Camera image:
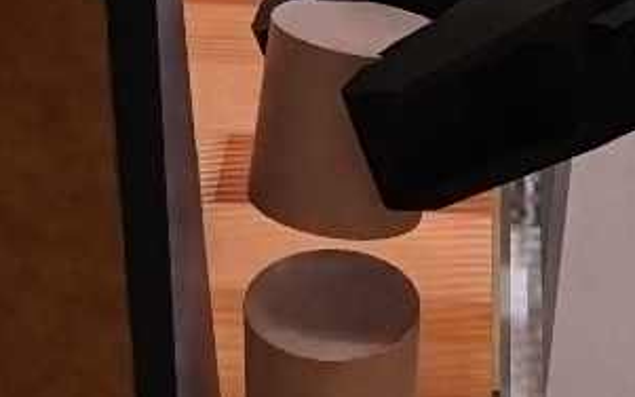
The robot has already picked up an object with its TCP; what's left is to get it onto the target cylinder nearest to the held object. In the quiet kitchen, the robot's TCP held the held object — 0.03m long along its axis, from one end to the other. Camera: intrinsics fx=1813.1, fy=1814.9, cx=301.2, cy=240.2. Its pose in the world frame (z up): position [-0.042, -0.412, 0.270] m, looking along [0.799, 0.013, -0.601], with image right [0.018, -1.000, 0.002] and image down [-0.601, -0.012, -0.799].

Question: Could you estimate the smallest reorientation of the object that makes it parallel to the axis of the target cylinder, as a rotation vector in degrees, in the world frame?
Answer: [-8, -13, 0]
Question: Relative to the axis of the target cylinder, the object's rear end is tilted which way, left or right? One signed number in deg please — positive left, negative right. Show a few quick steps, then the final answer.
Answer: Lower end at (334, 202)
20 mm back along its center line: (353, 86)
If it were straight, that would be at (335, 98)
The difference has a component of 17.2 px right
At about 6.41 px/mm, that's 17.2 / 6.41 = 2.7 mm
Its rear end leans asin(2.7 / 20) = 8° that way, so its lower end points left
Final answer: -8
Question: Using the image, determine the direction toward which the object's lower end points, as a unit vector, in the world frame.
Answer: [-0.22, 0.14, -0.97]
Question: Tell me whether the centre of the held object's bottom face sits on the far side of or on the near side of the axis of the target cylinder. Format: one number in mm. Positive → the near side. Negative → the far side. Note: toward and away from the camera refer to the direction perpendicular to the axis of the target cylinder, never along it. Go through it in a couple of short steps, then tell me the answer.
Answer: Lower end at (334, 202), target cylinder at (332, 301)
Gap along the axis ≈ 16.0 mm
Pushed straight on, it lands at (333, 280)
Its miss has a component of 21.2 px to the far side
Scale that way ≈ 3.76 px/mm
Offset = 21.2 / 3.76 = 5.6 mm
Final answer: -5.6
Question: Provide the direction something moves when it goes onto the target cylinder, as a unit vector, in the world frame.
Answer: [0.00, 0.00, -1.00]
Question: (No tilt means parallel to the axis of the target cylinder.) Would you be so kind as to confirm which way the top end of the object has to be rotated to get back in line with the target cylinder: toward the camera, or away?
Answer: Toward
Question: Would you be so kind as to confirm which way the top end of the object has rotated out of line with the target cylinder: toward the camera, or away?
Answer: Away
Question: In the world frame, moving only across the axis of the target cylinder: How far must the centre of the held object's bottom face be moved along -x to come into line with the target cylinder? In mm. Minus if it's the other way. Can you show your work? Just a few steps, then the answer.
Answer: Move right ≈ -0.1 mm, along [0.00, -1.00, 0.00]
Move to the far side ≈ -5.6 mm, along [1.00, 0.00, 0.00]
x: -0.1 × 0.0 + -5.6 × 1.0 = -5.6 mm
Final answer: 5.6
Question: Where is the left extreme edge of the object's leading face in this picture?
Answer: (246, 190)
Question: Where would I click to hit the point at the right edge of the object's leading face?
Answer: (421, 215)
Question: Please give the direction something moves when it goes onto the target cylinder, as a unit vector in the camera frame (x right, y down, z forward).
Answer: [0.00, 0.80, 0.60]
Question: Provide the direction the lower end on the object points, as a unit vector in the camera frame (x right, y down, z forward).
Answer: [-0.14, 0.90, 0.41]
